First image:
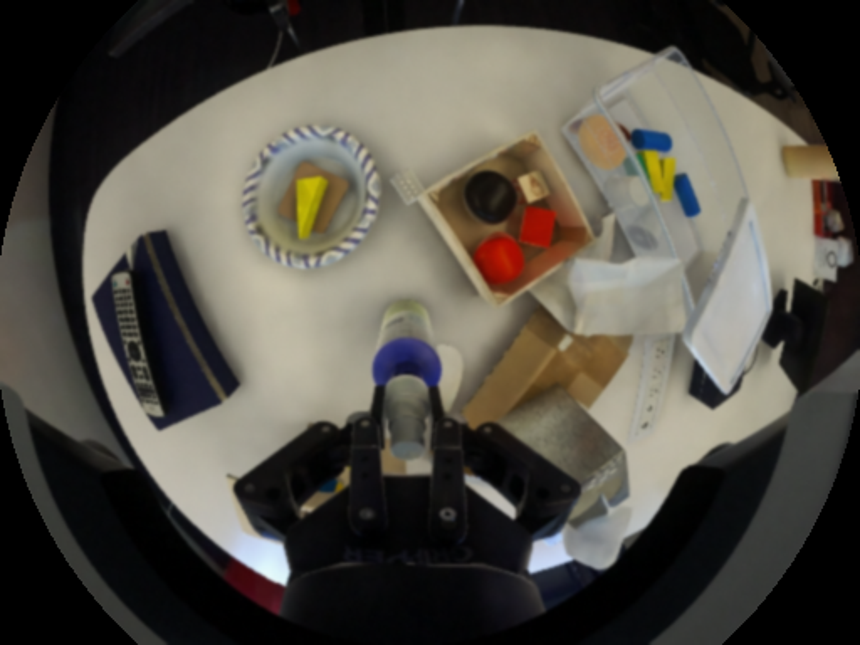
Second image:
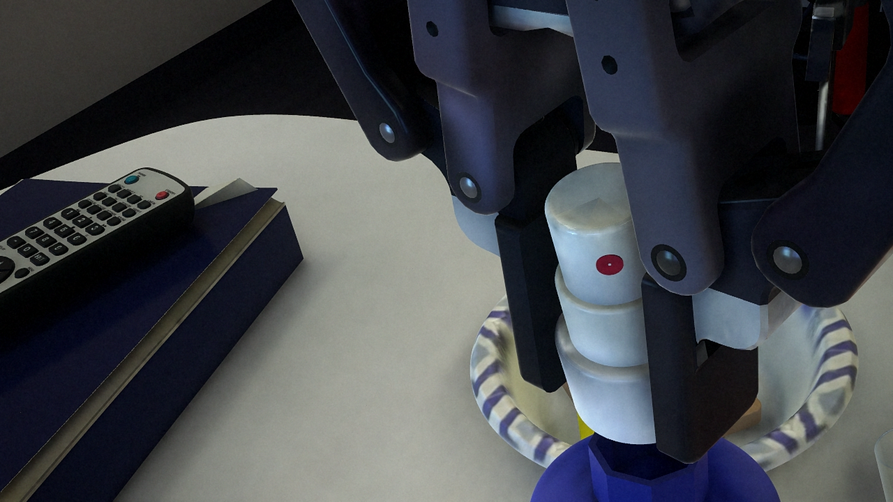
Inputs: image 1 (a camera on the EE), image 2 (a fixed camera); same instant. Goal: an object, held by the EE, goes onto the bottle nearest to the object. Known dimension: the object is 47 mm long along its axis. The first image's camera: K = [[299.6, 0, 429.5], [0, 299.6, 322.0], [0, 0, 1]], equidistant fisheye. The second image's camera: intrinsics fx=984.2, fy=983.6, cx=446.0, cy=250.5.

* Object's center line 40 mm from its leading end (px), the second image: (605, 224)
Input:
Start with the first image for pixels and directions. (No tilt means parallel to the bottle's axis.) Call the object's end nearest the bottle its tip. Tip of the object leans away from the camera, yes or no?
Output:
No
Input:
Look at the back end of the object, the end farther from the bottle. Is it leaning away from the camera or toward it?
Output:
Away
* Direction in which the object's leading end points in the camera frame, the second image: [0.29, 0.73, 0.62]
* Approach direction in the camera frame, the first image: [-0.08, -0.30, 0.95]
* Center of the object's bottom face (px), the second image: (646, 385)
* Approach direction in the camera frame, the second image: [0.17, 0.82, 0.55]
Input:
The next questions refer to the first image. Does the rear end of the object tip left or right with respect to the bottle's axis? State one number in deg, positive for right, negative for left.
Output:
-1
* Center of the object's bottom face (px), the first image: (406, 392)
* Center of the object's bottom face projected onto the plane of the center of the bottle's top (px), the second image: (650, 435)
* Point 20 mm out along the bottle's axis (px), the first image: (407, 400)
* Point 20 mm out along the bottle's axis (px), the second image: (639, 363)
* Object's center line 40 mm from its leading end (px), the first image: (406, 440)
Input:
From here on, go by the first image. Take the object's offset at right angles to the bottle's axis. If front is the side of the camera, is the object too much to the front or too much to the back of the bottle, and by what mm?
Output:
Too much to the front, 2 mm.
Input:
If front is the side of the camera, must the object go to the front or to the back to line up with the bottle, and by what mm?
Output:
To the back, 2 mm.
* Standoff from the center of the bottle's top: 13 mm
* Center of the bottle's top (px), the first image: (406, 384)
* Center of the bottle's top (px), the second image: (646, 441)
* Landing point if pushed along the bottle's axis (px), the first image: (406, 382)
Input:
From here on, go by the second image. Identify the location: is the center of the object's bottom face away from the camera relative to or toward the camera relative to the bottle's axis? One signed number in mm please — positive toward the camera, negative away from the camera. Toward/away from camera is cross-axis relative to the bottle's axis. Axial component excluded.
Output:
-2
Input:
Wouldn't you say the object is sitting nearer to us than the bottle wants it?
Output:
No
